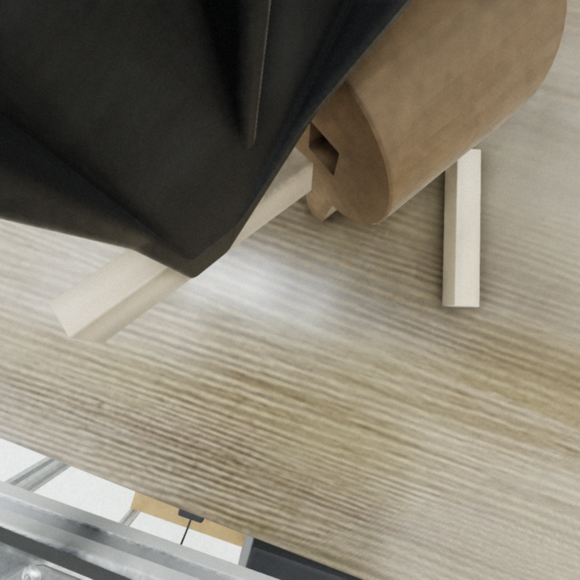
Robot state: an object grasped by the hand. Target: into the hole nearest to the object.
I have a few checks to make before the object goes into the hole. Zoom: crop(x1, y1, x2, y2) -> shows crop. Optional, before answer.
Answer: crop(240, 110, 370, 240)
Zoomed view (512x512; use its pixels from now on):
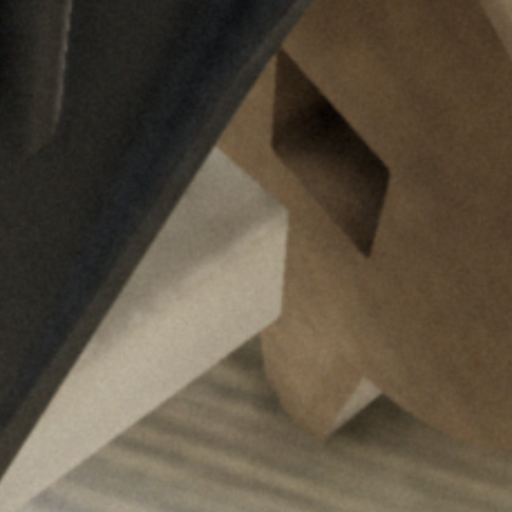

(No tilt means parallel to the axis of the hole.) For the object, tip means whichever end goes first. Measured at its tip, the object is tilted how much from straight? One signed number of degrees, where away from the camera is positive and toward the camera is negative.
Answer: +10°

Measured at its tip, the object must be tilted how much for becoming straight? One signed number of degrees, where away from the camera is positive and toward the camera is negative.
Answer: -10°

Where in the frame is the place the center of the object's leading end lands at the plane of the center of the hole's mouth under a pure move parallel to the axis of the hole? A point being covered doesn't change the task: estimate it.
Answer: (320, 156)

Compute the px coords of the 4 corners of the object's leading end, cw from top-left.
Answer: (188, 118), (291, 209), (282, 318), (192, 234)

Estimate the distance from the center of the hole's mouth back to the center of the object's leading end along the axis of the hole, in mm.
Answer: 8 mm

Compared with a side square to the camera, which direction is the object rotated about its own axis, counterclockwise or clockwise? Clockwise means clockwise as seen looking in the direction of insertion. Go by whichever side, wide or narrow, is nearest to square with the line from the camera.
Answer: counterclockwise

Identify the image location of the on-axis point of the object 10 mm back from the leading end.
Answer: (128, 300)

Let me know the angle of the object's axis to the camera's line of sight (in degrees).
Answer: 63°

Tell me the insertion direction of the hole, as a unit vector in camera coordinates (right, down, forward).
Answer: [0.78, -0.63, 0.02]

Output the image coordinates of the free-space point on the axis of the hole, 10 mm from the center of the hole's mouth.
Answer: (215, 247)

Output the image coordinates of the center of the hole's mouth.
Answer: (326, 159)

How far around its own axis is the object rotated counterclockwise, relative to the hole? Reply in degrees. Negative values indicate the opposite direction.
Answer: 11

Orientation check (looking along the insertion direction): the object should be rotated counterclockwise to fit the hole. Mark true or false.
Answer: False

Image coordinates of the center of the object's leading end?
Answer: (237, 223)

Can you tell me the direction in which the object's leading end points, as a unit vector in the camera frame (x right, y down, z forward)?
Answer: [0.76, -0.62, 0.20]

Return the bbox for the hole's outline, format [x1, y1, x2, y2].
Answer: [271, 42, 391, 261]

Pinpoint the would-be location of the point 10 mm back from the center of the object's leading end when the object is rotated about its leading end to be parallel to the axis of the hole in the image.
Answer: (127, 311)
